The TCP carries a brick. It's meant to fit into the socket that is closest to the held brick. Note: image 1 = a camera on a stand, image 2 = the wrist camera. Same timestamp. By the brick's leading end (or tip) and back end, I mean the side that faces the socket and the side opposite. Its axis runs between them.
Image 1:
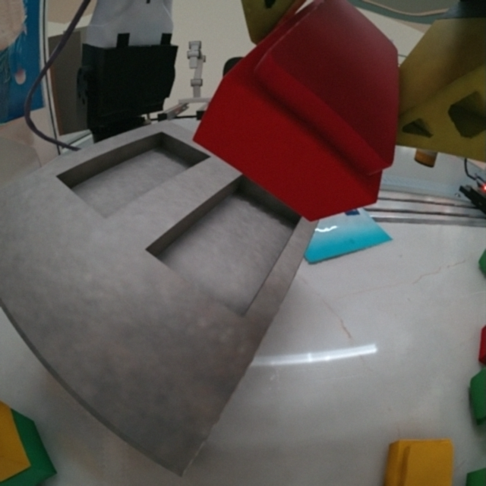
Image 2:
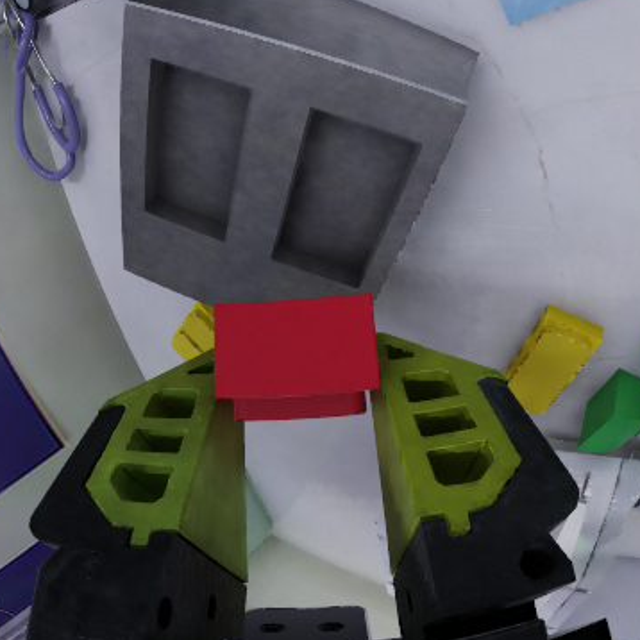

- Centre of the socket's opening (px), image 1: [242, 225]
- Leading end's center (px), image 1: [301, 99]
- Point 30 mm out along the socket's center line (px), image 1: [273, 158]
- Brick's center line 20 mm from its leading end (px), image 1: [349, 57]
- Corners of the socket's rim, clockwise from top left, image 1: [144, 249], [242, 173], [305, 210], [243, 317]
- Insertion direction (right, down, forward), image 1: [-0.32, 0.66, 0.69]
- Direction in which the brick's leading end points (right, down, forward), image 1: [-0.39, 0.11, 0.91]
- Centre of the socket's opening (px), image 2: [337, 209]
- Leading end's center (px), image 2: [301, 323]
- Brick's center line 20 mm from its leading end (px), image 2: [306, 398]
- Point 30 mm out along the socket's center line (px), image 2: [318, 269]
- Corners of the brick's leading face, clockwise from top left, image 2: [212, 303], [371, 292], [356, 333], [259, 340]
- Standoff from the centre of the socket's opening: 51 mm
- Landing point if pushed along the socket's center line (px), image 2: [338, 209]
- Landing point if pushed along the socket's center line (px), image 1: [243, 225]
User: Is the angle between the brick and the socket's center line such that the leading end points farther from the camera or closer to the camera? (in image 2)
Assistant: Closer
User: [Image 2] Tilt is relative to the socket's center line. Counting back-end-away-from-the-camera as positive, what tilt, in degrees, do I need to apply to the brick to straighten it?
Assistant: -28 degrees
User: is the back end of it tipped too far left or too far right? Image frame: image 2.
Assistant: right
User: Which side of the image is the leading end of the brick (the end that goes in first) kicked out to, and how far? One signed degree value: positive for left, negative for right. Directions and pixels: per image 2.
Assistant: 22°
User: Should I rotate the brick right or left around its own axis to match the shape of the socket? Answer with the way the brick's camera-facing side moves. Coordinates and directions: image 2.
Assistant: Right
